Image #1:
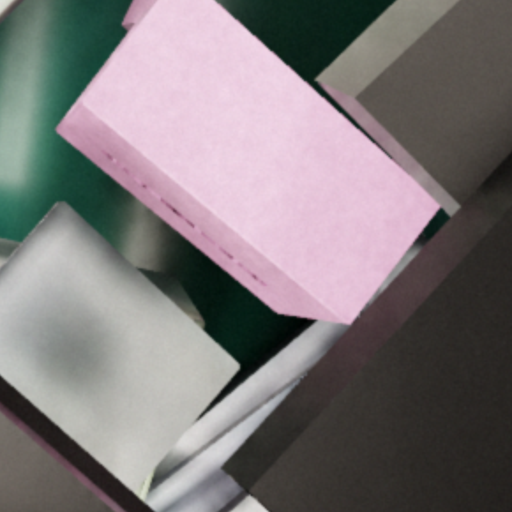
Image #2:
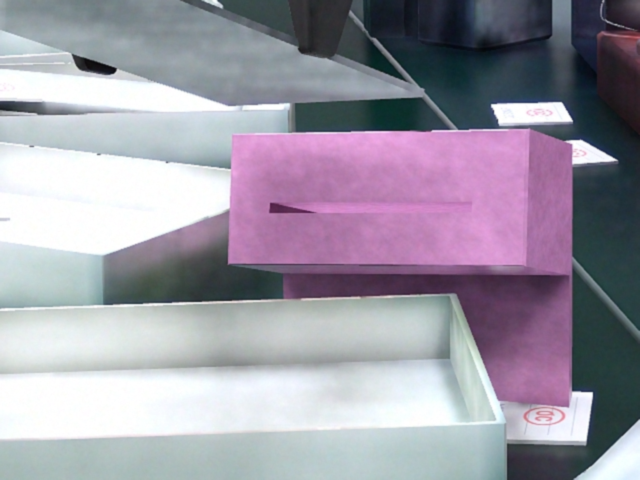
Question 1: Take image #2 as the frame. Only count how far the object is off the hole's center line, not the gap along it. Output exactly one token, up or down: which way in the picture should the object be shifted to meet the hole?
down
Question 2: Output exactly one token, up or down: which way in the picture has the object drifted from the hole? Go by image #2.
up
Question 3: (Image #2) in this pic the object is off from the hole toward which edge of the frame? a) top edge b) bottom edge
a
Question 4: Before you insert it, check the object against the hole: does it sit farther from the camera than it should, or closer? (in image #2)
Farther
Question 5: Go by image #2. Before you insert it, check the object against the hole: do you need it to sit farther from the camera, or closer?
Closer
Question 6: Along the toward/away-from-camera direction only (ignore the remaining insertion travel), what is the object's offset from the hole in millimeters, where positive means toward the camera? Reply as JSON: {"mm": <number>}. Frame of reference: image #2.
{"mm": -10.7}
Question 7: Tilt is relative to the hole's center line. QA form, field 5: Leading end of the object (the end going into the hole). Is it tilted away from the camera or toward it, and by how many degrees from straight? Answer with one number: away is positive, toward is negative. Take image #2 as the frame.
-5°
